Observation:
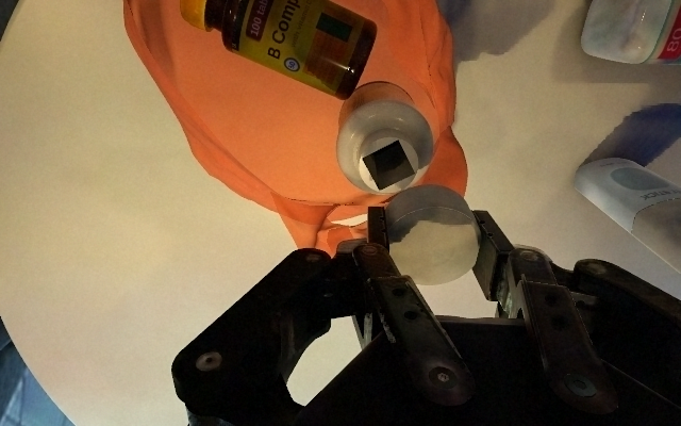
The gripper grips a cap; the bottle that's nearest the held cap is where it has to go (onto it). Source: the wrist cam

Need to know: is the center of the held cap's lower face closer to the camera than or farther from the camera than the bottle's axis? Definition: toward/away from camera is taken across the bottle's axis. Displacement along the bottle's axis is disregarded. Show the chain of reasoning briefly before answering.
Leading end at (426, 222), bottle at (388, 166)
Gap along the axis ≈ 42.2 mm
Pushed straight on, it lands at (411, 183)
Its miss has a component of 23.7 px farther from the camera
Scale that way ≈ 1.73 px/mm
Offset = 23.7 / 1.73 = 13.7 mm
Answer: Farther
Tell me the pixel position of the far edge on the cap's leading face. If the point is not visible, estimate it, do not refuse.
(435, 255)
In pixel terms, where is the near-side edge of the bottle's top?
(379, 138)
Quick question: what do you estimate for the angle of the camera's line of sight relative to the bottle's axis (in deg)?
22
